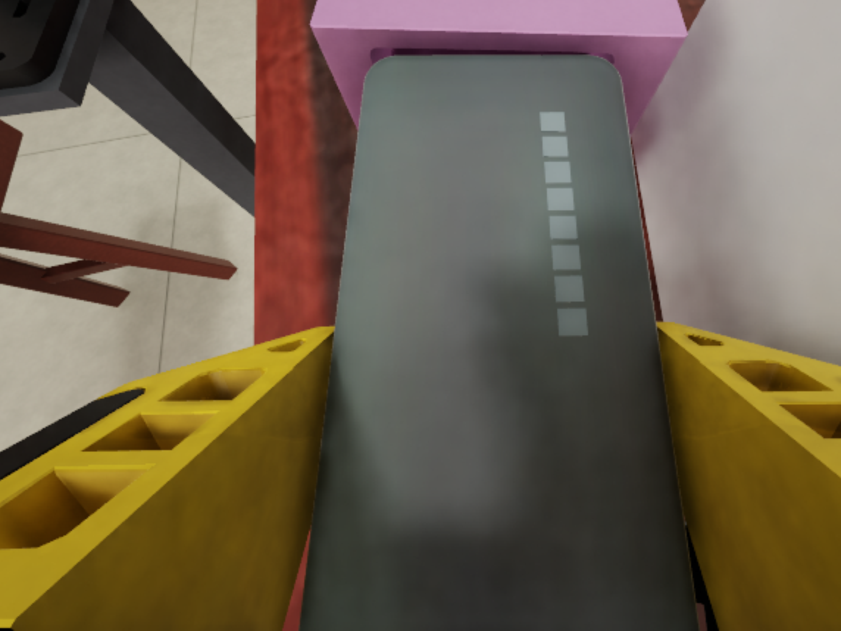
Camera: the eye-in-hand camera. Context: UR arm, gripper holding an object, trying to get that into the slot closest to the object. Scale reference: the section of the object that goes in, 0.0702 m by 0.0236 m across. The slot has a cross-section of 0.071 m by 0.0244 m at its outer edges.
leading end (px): (493, 77)
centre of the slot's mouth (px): (492, 81)
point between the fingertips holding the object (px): (496, 342)
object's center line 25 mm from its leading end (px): (493, 152)
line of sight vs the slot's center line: 46°
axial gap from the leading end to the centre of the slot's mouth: 2 mm
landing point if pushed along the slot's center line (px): (493, 73)
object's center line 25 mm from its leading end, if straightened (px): (492, 146)
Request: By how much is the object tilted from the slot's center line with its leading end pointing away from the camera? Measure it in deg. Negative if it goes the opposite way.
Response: -7
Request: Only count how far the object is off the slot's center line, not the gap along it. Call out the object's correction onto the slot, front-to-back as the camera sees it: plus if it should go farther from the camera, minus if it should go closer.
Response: +3 mm
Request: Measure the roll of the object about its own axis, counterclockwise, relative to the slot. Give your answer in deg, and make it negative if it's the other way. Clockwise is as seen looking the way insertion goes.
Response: 1
